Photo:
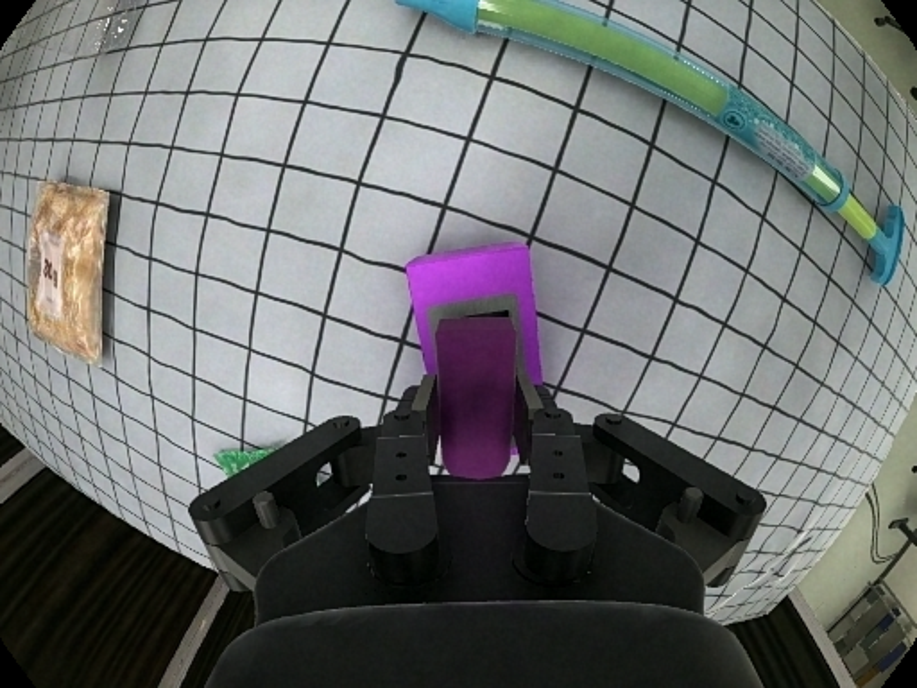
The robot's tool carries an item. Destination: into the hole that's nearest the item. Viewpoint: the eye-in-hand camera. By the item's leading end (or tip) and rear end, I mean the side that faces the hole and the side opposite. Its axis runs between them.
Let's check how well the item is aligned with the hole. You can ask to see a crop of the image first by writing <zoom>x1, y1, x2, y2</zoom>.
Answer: <zoom>360, 290, 590, 520</zoom>
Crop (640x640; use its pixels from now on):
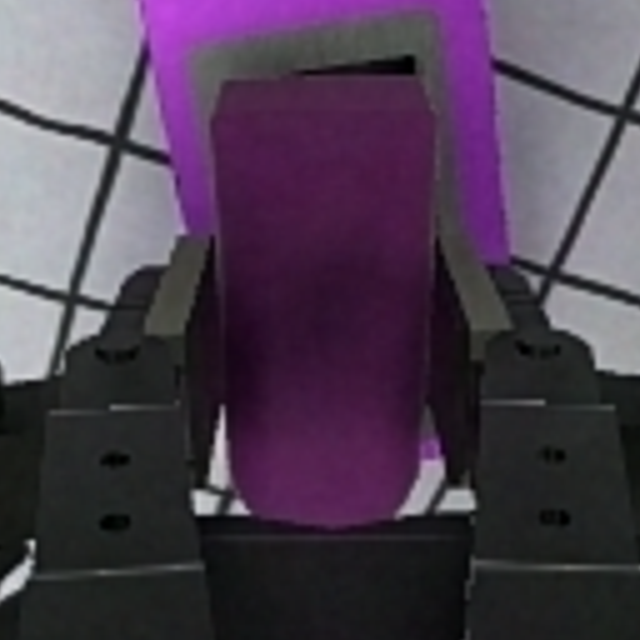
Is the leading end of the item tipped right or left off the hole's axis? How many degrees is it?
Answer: Right, 1°
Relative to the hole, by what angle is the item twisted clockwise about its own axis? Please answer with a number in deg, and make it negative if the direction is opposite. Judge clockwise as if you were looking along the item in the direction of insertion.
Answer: 8
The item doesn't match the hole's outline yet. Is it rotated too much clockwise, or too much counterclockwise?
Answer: It's rotated too much clockwise.
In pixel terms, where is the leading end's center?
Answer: [321, 262]
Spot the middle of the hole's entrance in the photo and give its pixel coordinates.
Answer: [345, 255]
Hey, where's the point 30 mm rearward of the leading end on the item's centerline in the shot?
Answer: [323, 359]
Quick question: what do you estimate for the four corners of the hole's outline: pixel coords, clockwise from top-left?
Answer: [213, 83], [421, 53], [459, 403], [278, 427]
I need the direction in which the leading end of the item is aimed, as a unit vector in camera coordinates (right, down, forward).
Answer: [0.03, -0.34, 0.94]
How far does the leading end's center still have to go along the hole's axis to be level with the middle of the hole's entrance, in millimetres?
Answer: 6.8 mm
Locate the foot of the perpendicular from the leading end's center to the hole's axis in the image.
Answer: [346, 272]
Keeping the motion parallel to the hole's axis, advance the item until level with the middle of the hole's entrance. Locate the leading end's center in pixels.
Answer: [321, 245]
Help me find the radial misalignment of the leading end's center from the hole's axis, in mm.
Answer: 4.5 mm
